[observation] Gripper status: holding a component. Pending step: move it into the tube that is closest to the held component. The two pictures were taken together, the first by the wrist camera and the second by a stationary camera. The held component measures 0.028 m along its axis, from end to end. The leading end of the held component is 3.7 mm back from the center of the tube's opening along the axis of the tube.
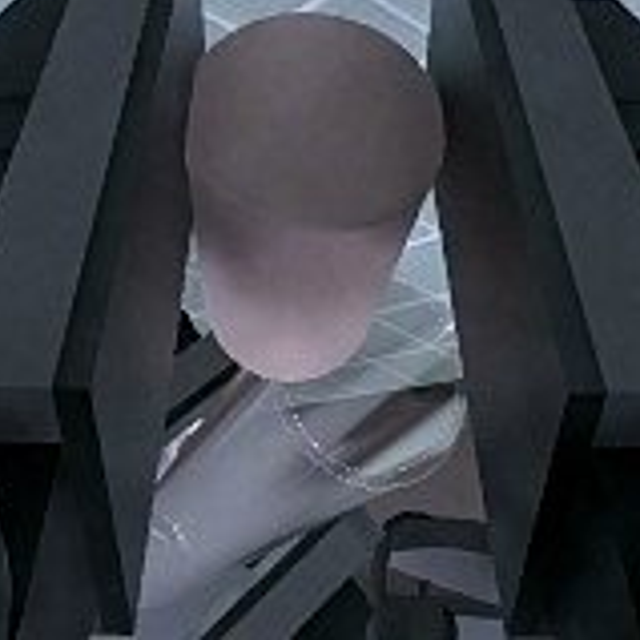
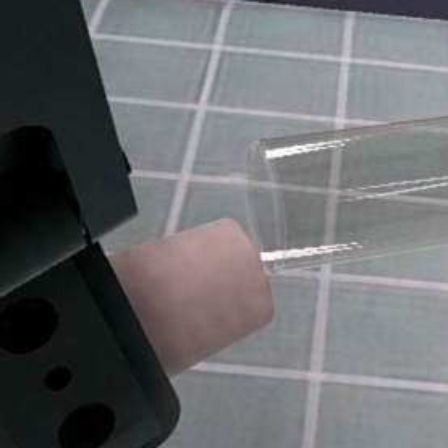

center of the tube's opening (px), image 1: (373, 363)
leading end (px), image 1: (288, 295)
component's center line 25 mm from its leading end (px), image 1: (311, 128)
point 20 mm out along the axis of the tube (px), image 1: (445, 299)
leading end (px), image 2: (250, 269)
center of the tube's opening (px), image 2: (259, 207)
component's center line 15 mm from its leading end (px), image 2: (146, 314)
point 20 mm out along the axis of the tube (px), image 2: (116, 228)
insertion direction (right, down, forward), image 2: [0.94, -0.12, 0.31]
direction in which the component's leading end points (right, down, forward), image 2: [0.87, -0.35, 0.35]
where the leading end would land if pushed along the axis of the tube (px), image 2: (277, 264)
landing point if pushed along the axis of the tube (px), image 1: (280, 307)
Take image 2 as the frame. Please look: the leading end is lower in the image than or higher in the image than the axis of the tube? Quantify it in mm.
lower, 8.2 mm
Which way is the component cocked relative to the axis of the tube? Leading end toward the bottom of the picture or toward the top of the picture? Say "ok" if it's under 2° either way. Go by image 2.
up
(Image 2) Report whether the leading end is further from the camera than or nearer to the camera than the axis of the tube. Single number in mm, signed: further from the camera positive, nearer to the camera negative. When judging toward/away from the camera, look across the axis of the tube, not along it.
-5.5
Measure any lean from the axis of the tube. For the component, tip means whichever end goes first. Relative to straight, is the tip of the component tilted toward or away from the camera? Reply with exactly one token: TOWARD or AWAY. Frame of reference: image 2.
AWAY
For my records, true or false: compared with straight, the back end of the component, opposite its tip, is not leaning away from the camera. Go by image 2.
True
